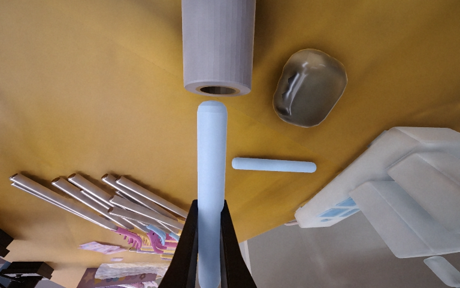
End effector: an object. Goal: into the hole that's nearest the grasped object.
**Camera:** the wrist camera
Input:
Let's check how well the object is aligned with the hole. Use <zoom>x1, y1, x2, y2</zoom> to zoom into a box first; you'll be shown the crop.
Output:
<zoom>120, 30, 300, 210</zoom>
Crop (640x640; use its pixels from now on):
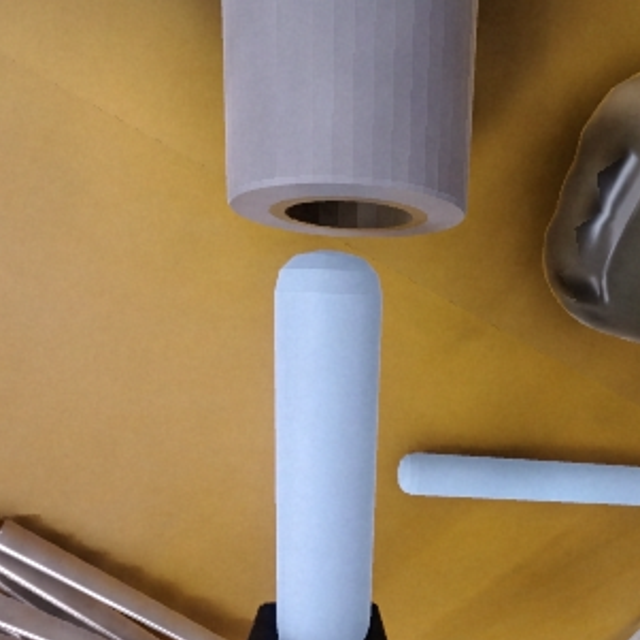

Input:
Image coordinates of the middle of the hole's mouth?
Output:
[349, 216]

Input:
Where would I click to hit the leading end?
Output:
[330, 251]

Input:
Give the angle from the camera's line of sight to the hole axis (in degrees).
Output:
78

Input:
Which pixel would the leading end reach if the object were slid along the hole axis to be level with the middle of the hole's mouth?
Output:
[330, 214]

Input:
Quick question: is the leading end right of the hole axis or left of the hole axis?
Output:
Left

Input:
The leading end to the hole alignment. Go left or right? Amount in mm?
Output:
2.4 mm right

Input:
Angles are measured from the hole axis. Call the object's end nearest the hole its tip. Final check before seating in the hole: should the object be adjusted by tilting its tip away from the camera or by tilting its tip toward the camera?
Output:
It should be adjusted by tilting its tip 3° away from the camera.

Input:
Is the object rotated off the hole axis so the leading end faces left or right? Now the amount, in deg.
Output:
1 degree right
